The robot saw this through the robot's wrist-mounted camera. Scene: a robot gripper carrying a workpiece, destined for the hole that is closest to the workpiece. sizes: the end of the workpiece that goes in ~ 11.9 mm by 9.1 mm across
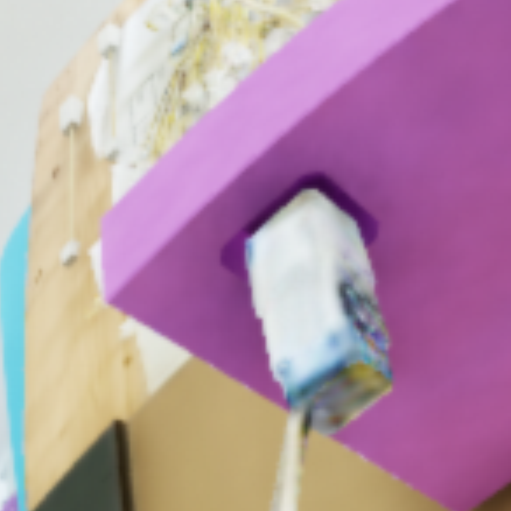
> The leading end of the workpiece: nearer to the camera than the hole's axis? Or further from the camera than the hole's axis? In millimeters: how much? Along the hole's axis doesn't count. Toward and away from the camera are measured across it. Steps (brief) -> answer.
Leading end at [298, 232], hole at [300, 242]
Gap along the axis ≈ 5.8 mm
Pushed straight in, it lands at [290, 207]
Its miss has a component of 35.8 px nearer to the camera
Scale that way ≈ 6.26 px/mm
Offset = 35.8 / 6.26 = 5.7 mm
=> Nearer, 5.7 mm
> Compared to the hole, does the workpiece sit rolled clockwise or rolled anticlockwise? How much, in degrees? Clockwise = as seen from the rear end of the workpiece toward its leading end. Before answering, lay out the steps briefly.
Across its leading end, its midline runs from [265, 263] to [334, 201]
Matched to the hole, that would run from [264, 262] to [335, 202]
So it's rolled about 1° anticlockwise
=> Anticlockwise, 1°
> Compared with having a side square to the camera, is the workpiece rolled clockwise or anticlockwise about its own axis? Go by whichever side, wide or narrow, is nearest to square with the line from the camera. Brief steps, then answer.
Across its leading end, its midline runs from [265, 263] to [334, 201]
Square to the camera, that would run from [253, 247] to [345, 218]
So it's rolled about 30° anticlockwise
=> Anticlockwise
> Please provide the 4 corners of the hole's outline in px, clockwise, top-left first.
[210, 257], [314, 165], [387, 230], [288, 312]
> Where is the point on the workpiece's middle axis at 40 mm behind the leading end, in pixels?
[372, 472]
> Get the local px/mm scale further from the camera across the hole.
6.1
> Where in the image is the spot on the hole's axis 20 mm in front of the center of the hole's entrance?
[332, 339]
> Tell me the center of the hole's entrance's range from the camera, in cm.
12.2 cm
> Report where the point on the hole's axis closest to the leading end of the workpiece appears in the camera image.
[308, 267]
